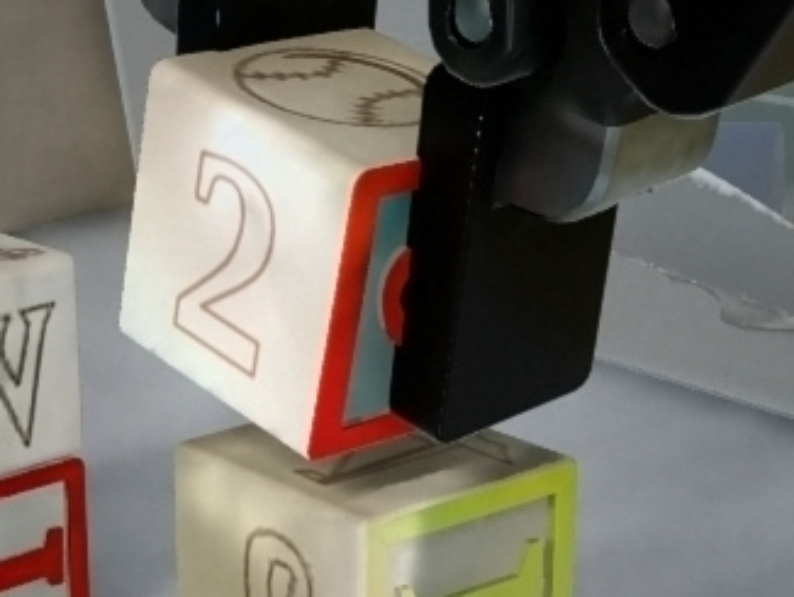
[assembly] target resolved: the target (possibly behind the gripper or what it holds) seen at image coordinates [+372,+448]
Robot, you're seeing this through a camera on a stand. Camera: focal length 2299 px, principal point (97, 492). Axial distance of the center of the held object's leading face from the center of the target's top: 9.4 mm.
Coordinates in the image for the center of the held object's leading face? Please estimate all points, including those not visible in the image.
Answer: (317, 368)

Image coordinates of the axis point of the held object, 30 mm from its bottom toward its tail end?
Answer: (365, 93)

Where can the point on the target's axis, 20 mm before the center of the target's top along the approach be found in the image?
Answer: (373, 263)

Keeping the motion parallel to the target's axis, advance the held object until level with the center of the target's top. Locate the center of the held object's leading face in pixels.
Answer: (317, 454)

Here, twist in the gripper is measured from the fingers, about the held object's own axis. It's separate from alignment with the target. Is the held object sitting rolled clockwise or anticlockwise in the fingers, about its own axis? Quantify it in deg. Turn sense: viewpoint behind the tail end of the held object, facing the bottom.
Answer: Clockwise, 1°

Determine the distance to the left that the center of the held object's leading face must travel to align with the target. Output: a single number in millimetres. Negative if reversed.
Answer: -5.7

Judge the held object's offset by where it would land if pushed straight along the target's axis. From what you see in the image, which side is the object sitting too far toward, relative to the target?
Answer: The left

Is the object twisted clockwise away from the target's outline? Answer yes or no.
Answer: No

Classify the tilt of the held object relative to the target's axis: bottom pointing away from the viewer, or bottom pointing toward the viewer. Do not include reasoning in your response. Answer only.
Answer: Away

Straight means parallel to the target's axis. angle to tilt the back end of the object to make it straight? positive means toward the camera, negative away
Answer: -9°

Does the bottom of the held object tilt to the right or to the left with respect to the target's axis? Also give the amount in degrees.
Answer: Left, 9°

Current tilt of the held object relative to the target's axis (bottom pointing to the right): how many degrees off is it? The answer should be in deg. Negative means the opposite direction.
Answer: -9

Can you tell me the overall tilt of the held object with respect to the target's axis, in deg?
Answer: 13°

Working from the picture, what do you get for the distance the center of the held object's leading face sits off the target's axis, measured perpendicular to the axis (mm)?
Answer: 6.1 mm
